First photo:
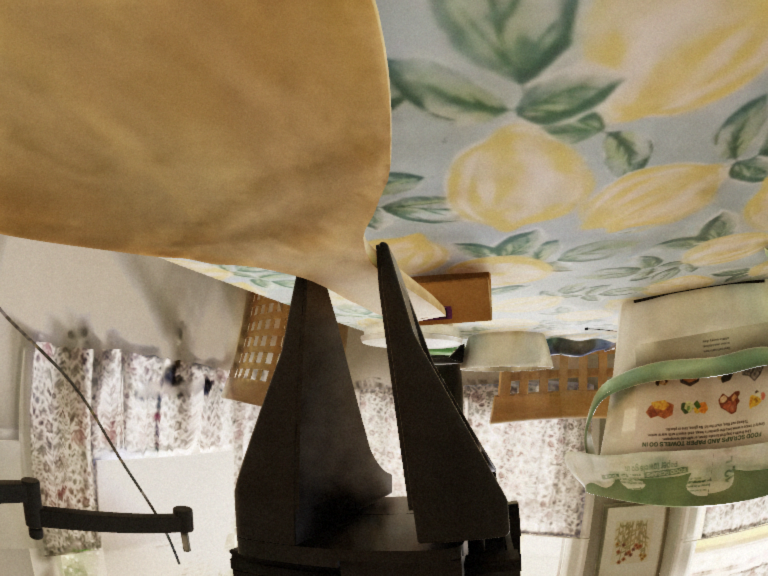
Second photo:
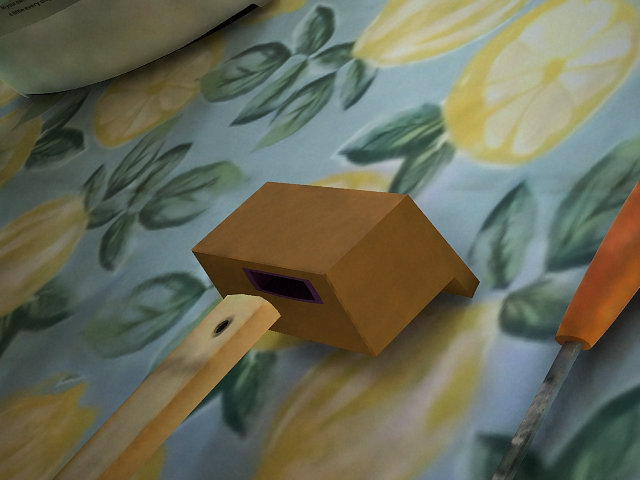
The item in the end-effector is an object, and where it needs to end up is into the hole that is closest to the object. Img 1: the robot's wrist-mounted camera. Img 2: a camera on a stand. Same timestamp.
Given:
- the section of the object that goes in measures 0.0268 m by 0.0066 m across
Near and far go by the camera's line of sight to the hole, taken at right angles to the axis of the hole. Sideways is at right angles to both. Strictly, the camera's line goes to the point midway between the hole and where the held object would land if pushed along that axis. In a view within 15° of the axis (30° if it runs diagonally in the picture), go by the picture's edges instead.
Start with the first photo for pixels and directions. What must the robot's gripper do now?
Swing the object's rear end 5° down in the image, pivoting on its leading end. Roll it 8° clockwise, as seen from its rear end. Move the object 1.6 mm left and 0.8 mm up in the image. Then push it straight in.
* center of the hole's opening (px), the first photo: (427, 313)
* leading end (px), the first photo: (427, 315)
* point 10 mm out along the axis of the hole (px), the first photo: (424, 313)
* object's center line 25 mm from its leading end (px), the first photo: (420, 312)
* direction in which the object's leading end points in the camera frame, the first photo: [0.27, 0.15, 0.95]
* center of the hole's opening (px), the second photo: (282, 286)
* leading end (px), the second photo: (257, 301)
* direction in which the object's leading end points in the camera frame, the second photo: [0.65, -0.68, 0.34]
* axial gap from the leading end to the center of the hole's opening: 7.9 mm
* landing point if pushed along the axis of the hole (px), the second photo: (277, 283)
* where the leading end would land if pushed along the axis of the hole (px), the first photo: (429, 315)
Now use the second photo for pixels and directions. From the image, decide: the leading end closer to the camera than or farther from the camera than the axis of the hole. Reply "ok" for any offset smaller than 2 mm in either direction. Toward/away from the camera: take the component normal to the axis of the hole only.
ok
